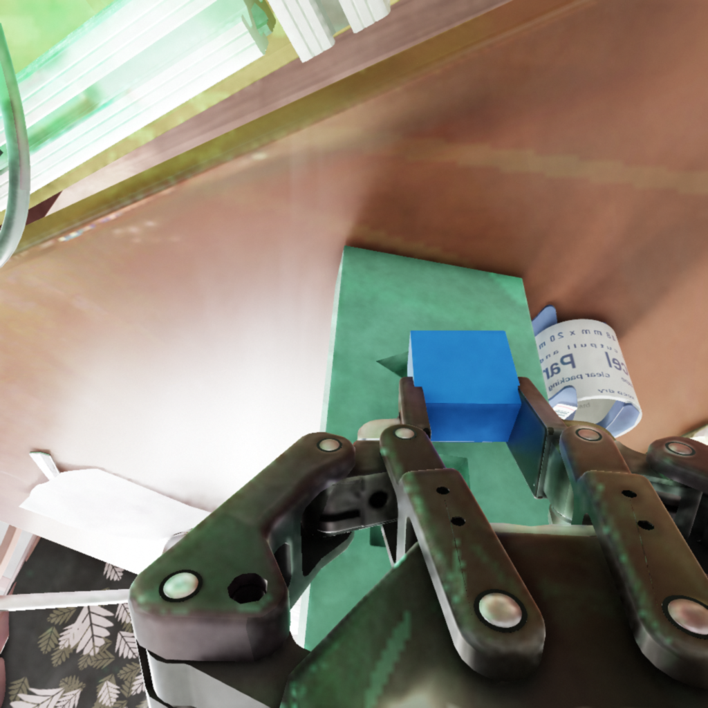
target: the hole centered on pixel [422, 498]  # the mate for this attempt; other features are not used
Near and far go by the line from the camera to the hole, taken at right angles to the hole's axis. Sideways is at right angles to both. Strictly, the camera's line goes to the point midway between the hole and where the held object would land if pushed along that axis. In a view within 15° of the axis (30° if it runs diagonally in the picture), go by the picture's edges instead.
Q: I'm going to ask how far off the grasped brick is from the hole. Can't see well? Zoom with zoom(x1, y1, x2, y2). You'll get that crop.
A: zoom(240, 290, 620, 670)
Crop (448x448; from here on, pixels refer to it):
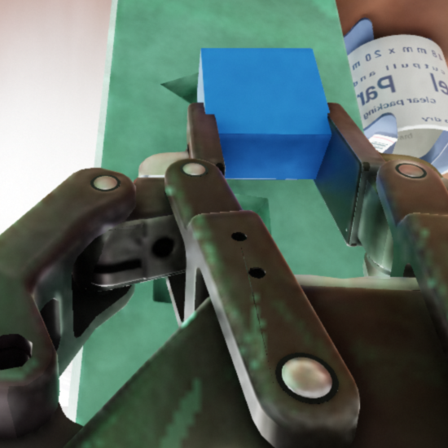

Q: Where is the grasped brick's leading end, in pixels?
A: (252, 143)

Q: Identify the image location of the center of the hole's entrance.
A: (214, 245)

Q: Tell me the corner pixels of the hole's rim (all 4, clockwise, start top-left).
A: (156, 182), (268, 198), (279, 316), (152, 301)

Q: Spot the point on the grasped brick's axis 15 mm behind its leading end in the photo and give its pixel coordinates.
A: (259, 109)

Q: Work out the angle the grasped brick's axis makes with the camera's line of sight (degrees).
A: 39.6

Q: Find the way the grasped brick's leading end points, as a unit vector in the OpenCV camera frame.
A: [0.02, 0.71, 0.71]

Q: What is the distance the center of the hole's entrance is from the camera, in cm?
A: 18.9 cm

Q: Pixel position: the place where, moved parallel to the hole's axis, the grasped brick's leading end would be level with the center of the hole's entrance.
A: (229, 179)

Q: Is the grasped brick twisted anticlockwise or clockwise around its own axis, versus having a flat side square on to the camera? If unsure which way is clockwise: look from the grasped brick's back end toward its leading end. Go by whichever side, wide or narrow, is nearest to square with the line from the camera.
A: anticlockwise

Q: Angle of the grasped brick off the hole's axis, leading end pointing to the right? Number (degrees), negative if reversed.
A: 13.9

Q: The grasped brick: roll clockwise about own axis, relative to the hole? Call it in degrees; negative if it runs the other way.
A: -1.0

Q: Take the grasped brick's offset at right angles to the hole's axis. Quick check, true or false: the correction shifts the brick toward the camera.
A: True

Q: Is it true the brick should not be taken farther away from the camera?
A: Yes

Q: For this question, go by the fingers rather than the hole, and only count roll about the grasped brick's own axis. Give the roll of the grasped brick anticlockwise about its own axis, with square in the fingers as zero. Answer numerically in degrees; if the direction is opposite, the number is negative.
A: -0.2
